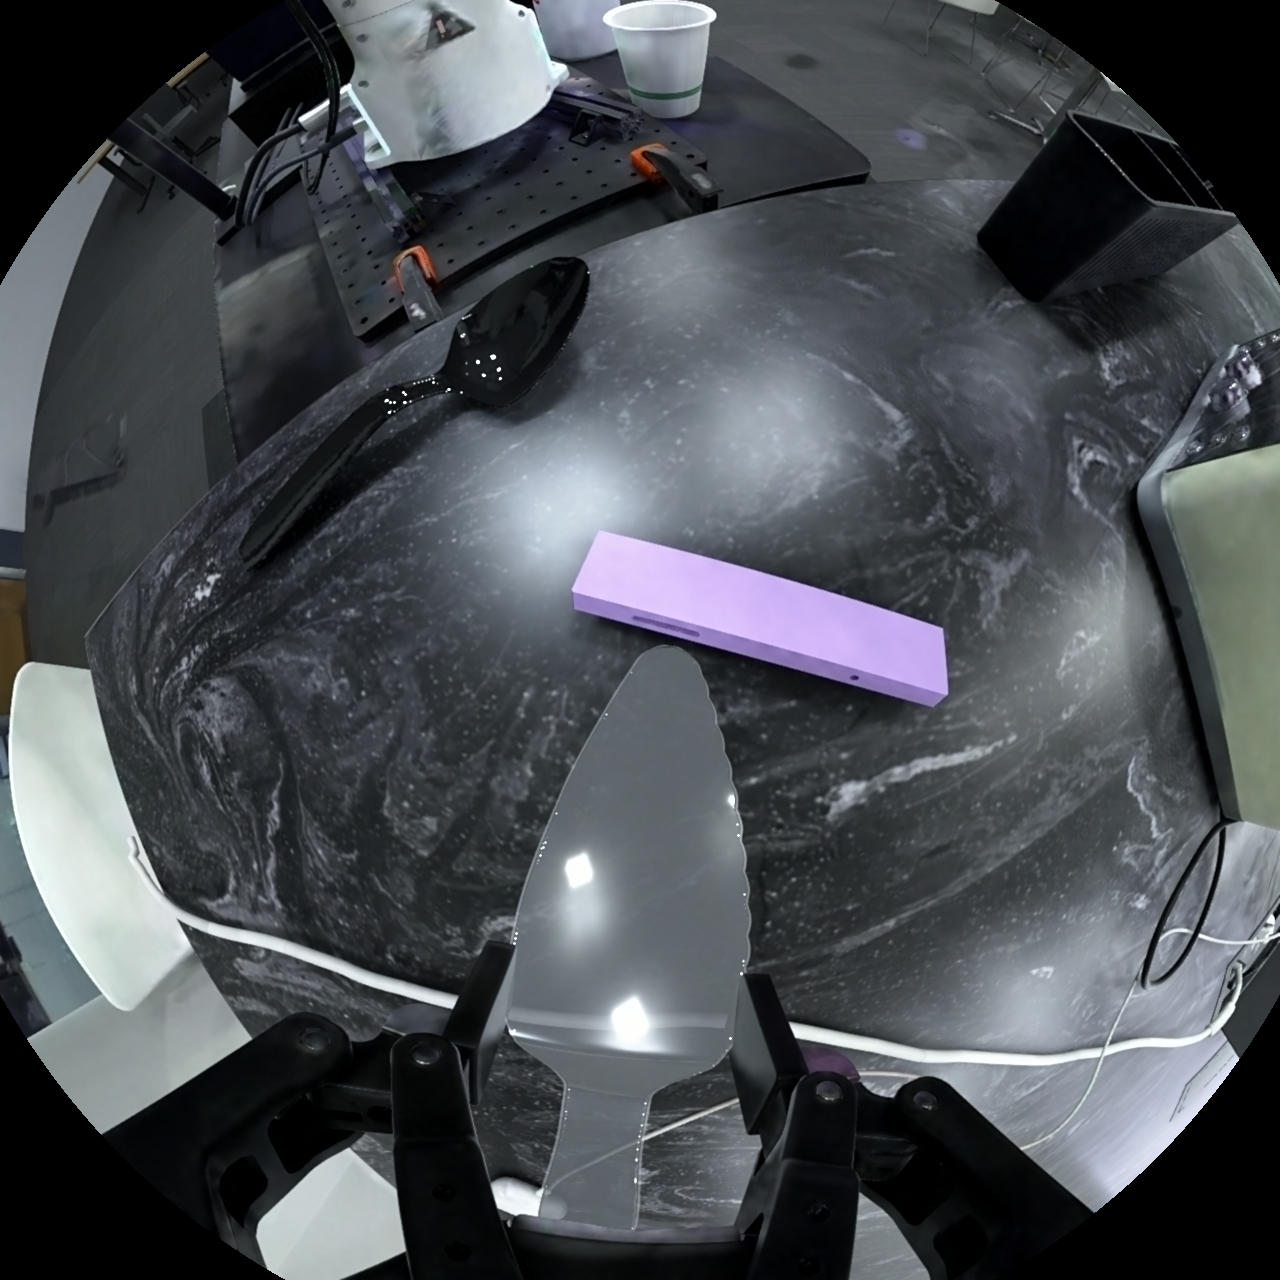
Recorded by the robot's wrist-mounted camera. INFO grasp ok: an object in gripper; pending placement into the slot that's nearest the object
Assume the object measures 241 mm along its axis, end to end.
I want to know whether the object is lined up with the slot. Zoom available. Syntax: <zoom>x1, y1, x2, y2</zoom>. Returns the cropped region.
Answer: <zoom>540, 570, 880, 910</zoom>
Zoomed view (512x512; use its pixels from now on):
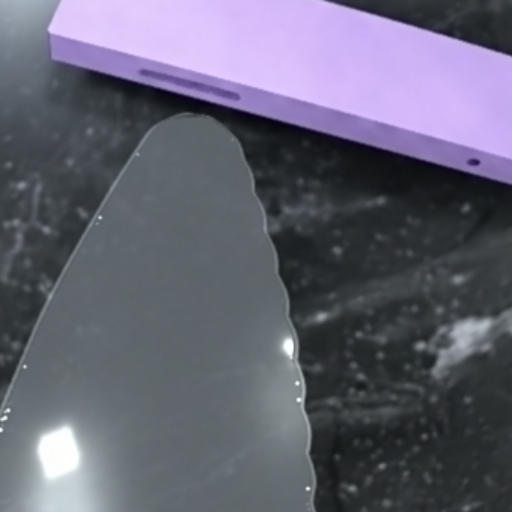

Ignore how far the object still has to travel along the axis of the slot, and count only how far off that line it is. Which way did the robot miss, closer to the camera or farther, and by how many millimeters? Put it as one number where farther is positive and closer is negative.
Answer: -3.5 mm

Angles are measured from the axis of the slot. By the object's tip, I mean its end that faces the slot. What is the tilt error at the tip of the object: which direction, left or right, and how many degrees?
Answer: Left, 8°
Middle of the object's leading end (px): (197, 112)
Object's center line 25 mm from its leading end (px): (184, 218)
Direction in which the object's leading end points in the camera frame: [0.13, -0.83, 0.55]
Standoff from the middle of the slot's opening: 8.9 mm
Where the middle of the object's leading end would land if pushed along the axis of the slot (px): (207, 80)
